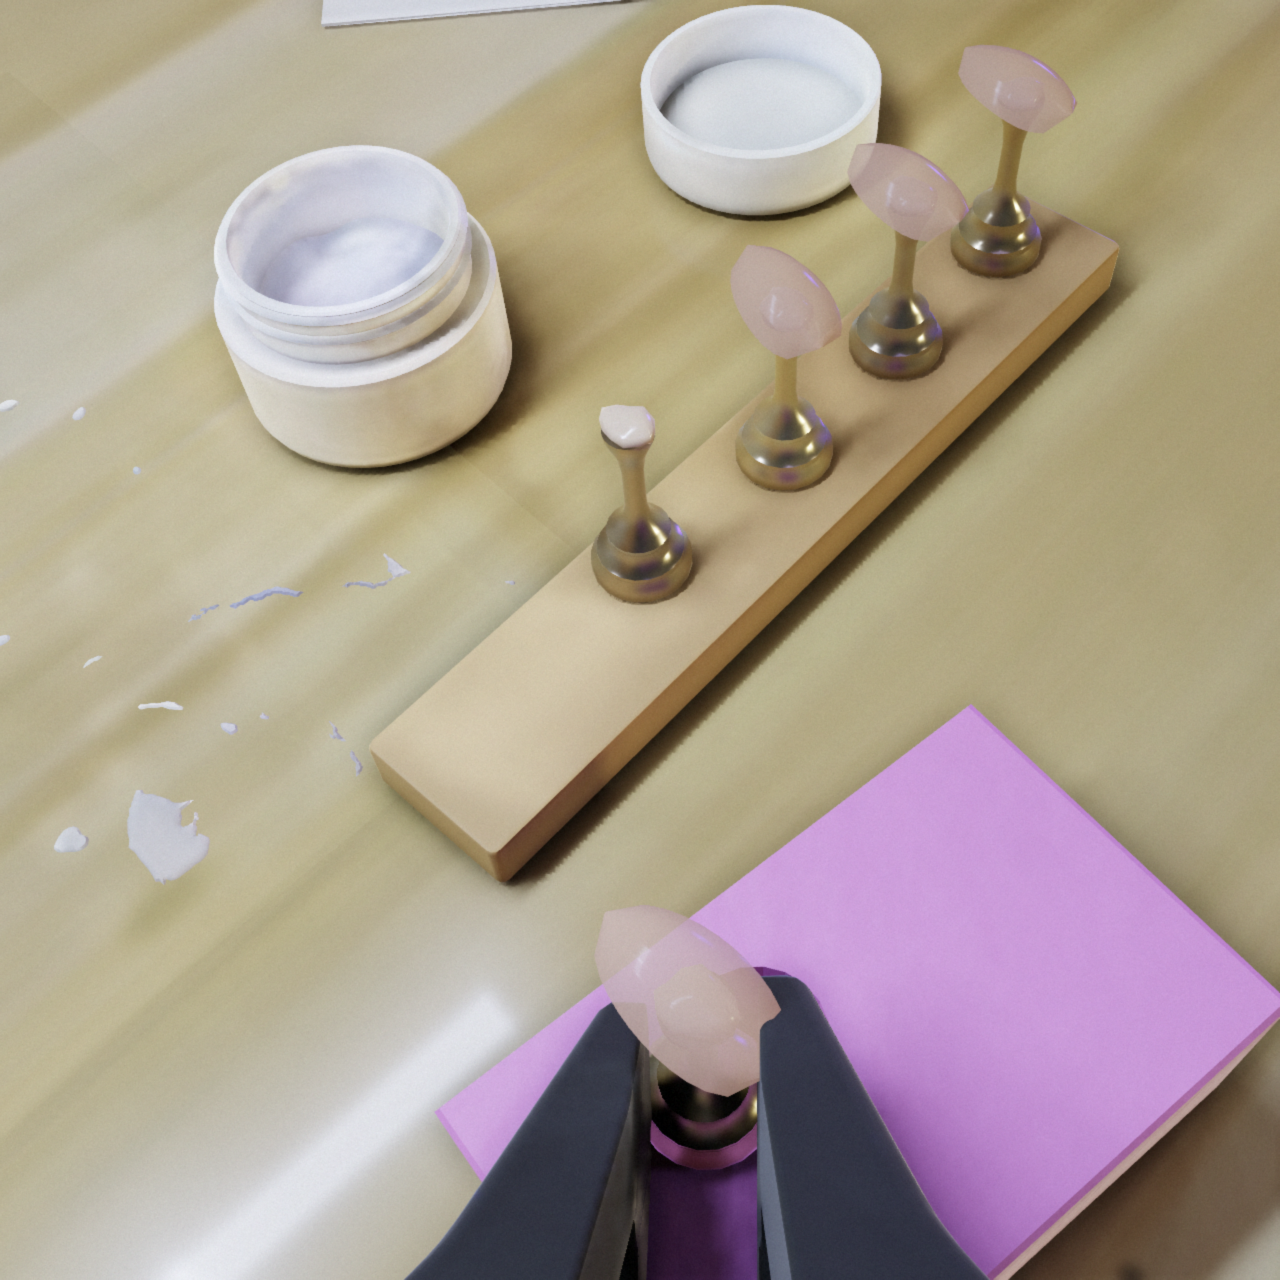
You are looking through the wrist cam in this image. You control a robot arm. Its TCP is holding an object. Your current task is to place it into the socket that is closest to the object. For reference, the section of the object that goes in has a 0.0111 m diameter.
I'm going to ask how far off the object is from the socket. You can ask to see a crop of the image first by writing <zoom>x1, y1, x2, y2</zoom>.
<zoom>460, 850, 890, 1280</zoom>
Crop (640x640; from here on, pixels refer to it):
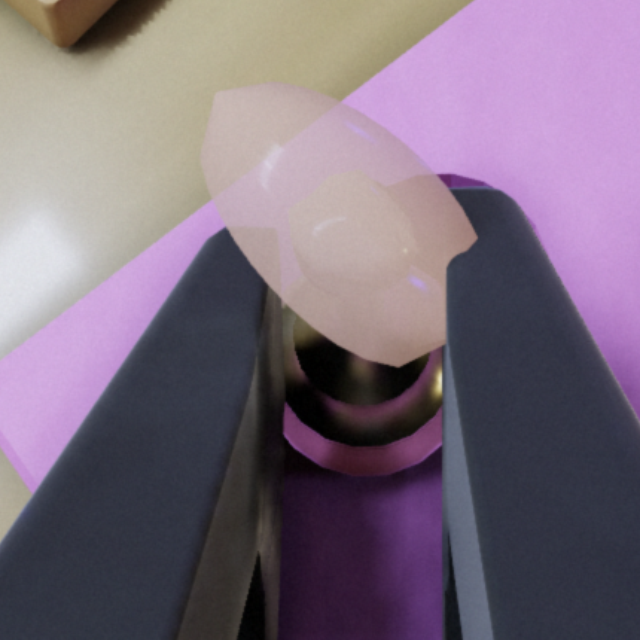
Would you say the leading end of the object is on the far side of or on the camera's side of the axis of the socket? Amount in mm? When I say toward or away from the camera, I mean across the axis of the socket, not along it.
camera's side, 4.8 mm
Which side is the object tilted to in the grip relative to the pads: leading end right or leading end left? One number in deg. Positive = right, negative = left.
0
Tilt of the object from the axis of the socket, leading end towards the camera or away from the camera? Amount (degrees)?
away, 1°
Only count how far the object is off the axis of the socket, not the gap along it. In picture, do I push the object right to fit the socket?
Yes
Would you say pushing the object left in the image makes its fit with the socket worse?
Yes
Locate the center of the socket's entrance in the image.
(441, 278)
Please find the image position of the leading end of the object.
(366, 368)
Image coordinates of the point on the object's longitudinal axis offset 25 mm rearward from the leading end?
(351, 218)
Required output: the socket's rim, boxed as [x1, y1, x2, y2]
[333, 174, 550, 388]
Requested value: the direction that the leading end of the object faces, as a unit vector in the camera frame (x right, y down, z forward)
[0.06, 0.52, 0.85]
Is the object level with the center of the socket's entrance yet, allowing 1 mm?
yes
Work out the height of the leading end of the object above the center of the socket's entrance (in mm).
0.3 mm
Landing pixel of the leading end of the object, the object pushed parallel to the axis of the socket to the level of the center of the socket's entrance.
(366, 369)
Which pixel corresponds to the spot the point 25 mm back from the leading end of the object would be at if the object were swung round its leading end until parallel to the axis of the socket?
(350, 207)
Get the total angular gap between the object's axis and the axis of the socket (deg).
1°
